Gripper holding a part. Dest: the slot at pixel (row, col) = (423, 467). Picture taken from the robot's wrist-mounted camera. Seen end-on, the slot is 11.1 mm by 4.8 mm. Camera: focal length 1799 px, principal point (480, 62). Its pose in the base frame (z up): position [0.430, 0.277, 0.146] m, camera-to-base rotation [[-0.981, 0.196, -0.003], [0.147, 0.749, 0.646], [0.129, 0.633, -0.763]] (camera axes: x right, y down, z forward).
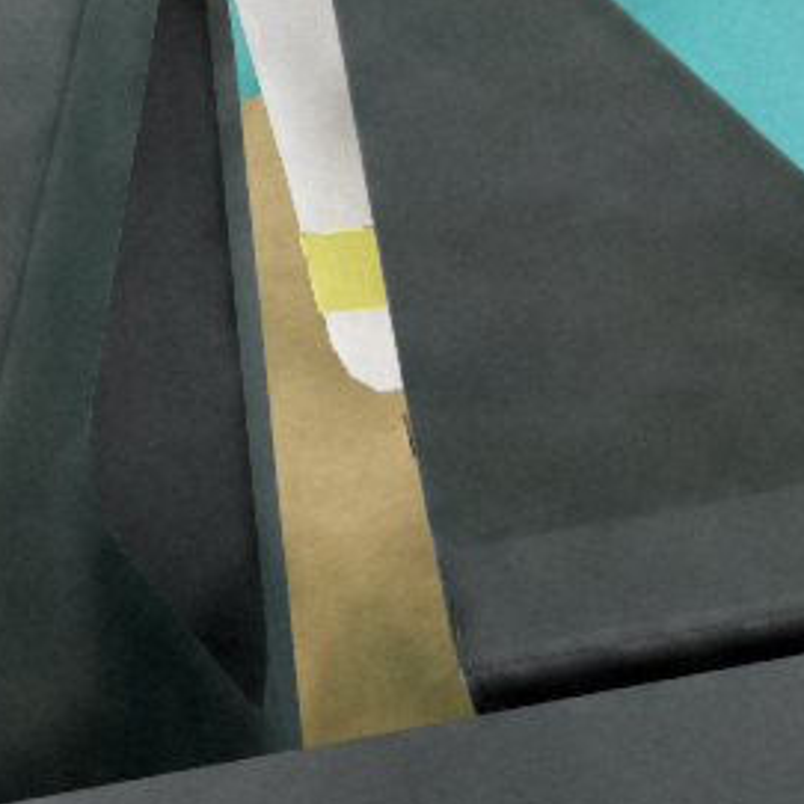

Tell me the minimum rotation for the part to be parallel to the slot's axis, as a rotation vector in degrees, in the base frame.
[-3, 0, 1]
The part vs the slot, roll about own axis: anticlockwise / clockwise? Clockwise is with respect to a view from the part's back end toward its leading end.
Clockwise
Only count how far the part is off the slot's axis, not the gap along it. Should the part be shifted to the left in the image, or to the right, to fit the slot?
It should be shifted to the right.
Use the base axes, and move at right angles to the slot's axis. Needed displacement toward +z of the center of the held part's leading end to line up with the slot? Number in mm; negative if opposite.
4.8
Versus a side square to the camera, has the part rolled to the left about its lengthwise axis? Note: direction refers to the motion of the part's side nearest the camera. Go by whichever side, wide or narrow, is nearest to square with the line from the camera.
Yes
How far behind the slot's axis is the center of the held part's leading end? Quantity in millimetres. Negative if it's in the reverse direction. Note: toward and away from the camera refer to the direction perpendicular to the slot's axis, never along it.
5.3
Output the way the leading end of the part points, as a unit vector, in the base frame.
[0.01, 1.00, 0.06]
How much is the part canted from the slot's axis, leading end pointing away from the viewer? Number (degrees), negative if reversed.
-3
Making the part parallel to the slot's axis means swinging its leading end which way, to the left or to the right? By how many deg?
Right, 1°
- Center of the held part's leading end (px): (392, 380)
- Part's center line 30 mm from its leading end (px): (324, 113)
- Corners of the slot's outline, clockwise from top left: (401, 414), (527, 389), (535, 433), (406, 458)
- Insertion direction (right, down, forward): [0.15, 0.75, 0.65]
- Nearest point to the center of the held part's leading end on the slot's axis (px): (464, 410)
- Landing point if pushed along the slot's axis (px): (395, 393)
